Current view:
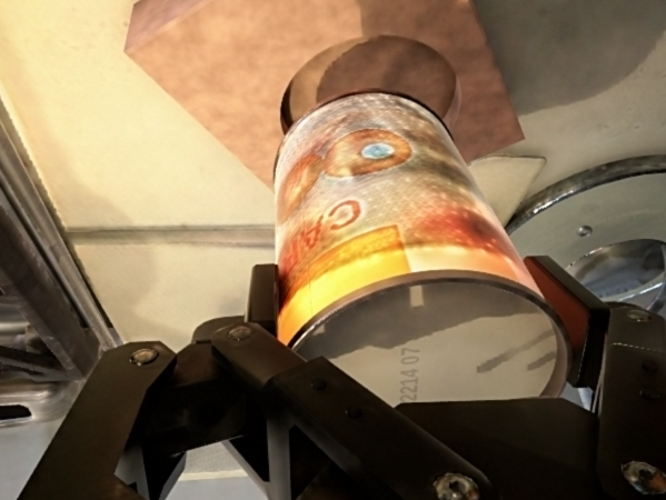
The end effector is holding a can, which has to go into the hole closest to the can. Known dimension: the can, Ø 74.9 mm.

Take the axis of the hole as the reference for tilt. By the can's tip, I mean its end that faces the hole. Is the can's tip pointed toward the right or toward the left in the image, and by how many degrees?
Toward the left, 4°

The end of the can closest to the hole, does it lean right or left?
It leans left.

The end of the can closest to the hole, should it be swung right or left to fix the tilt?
It should be swung right.

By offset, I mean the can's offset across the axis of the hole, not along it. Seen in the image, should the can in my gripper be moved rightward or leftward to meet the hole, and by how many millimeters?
Rightward, 6 mm

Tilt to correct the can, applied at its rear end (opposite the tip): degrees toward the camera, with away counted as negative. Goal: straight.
-18°

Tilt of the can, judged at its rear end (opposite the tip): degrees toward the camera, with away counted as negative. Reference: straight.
18°
